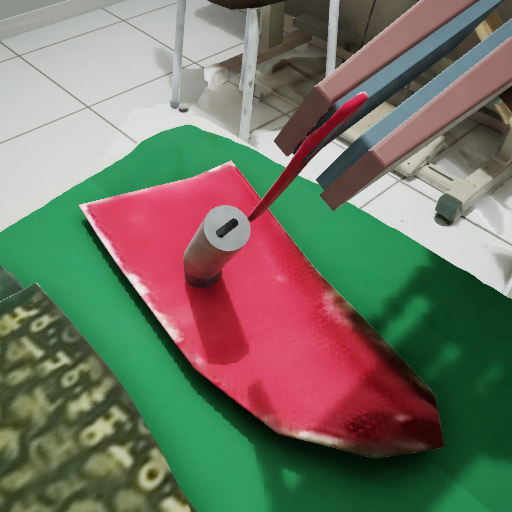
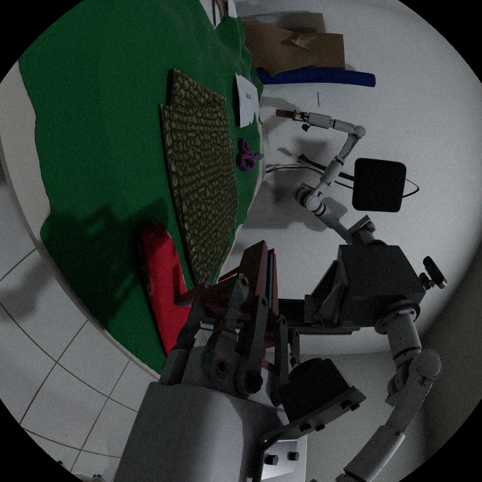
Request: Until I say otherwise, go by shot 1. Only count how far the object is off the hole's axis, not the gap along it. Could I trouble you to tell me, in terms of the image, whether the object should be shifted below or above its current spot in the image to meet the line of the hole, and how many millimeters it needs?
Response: Above, 1.0 mm

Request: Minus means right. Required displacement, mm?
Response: 4.2 mm

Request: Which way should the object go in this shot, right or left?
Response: It should go left.
